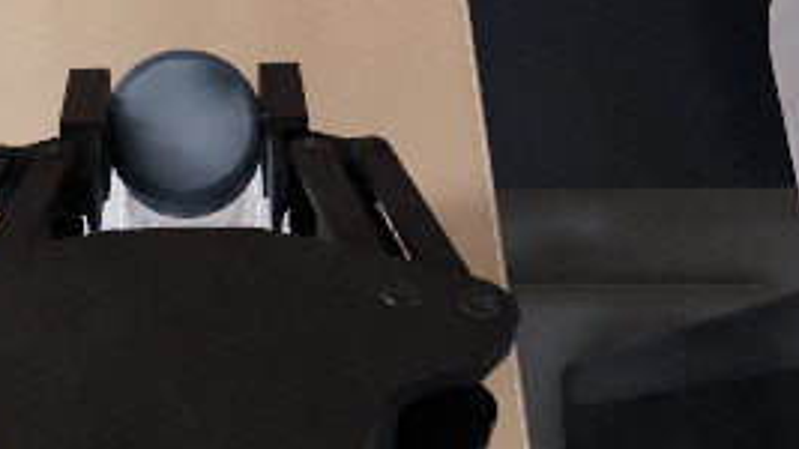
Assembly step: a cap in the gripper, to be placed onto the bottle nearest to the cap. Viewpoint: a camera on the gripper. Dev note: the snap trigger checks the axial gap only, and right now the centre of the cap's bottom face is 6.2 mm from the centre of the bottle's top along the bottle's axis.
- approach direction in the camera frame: [0.06, 0.31, 0.95]
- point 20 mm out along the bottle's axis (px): x=179, y=159
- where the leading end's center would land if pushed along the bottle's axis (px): x=187, y=153
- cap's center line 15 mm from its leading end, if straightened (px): x=183, y=118
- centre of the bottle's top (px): x=183, y=189
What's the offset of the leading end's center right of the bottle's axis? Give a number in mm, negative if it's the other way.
1.7
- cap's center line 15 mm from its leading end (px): x=183, y=127
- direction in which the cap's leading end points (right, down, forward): [0.07, 0.21, 0.98]
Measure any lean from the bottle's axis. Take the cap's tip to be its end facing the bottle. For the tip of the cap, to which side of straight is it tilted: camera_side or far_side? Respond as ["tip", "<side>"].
["tip", "far_side"]
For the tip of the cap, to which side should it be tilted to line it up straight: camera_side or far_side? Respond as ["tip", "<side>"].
["tip", "camera_side"]
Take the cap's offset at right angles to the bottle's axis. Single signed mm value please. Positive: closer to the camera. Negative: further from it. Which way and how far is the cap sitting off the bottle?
-7.6
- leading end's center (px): x=186, y=144
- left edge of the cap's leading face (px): x=111, y=153
